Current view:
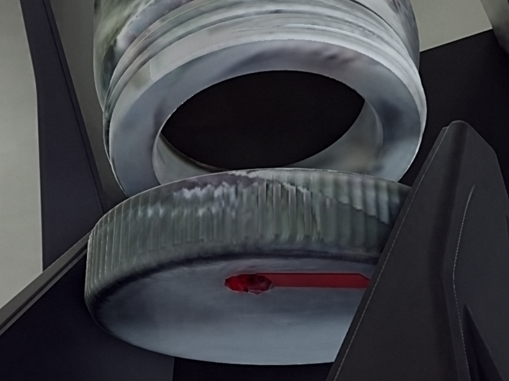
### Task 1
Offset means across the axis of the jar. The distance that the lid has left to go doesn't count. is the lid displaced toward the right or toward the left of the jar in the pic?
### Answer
toward the left

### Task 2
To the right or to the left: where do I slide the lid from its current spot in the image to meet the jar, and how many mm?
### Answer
To the right, 0.7 mm

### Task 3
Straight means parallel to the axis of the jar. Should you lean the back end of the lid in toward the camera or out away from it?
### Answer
toward

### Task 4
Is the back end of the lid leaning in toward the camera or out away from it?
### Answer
away

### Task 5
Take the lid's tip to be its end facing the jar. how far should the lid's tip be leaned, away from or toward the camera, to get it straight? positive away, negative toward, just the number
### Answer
+13°

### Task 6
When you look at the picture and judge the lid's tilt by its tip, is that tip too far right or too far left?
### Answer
The tip is too far right.

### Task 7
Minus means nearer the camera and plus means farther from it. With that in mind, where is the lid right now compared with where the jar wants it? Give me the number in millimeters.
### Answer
+6.9 mm

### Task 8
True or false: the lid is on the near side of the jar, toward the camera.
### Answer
False
